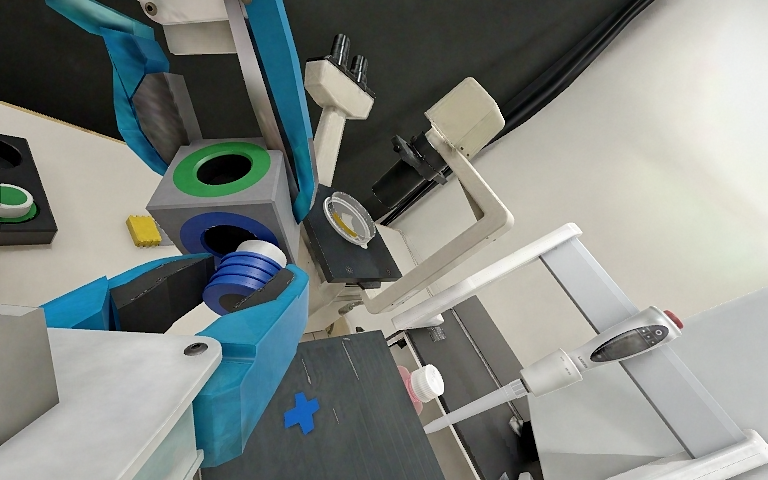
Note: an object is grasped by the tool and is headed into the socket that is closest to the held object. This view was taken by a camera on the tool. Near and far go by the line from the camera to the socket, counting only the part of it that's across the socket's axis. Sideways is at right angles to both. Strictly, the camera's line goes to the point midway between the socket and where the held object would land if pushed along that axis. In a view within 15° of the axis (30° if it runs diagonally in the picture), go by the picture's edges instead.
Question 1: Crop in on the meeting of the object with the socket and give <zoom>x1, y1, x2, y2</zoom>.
<zoom>150, 140, 340, 330</zoom>
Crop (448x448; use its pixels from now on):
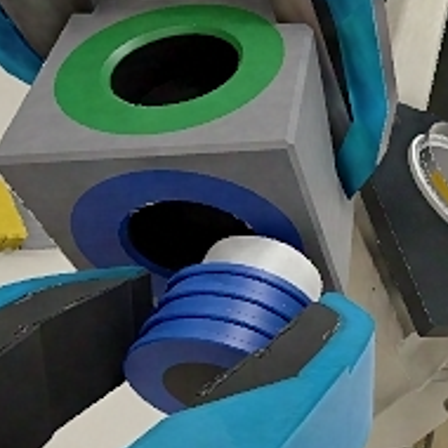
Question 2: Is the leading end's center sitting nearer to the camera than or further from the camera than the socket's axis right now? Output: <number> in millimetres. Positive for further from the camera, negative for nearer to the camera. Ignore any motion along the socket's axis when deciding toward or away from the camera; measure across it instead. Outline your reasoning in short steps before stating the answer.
Leading end at (265,273), socket at (192,245)
Gap along the axis ≈ 4.1 mm
Pushed straight in, it lands at (267,261)
Its miss has a component of 3.5 px further from the camera
Scale that way ≈ 2.18 px/mm
Offset = 3.5 / 2.18 = 1.6 mm
So: 1.6
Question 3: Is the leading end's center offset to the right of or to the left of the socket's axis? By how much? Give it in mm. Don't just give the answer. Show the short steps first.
Leading end at (265,273), socket at (192,245)
Gap along the axis ≈ 4.1 mm
Pushed straight in, it lands at (267,261)
Its miss has a component of 77.0 px to the right
Scale that way ≈ 3.87 px/mm
Offset = 77.0 / 3.87 = 19.9 mm
So: 19.9 mm right
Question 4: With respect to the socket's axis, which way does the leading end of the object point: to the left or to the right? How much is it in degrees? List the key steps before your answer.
Leading end at (265,273)
30 mm back along its center line: (226,360)
If it were straight, that would be at (249,365)
The difference has a component of 23.2 px to the left
At about 4.22 px/mm, that's 23.2 / 4.22 = 5.5 mm
Its rear end leans asin(5.5 / 30) = 11° that way, so its leading end points to the right
So: 11° right
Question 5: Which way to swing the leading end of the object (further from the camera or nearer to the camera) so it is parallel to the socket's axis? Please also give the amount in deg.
1° nearer
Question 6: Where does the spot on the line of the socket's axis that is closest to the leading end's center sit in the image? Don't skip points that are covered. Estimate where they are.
(189,256)
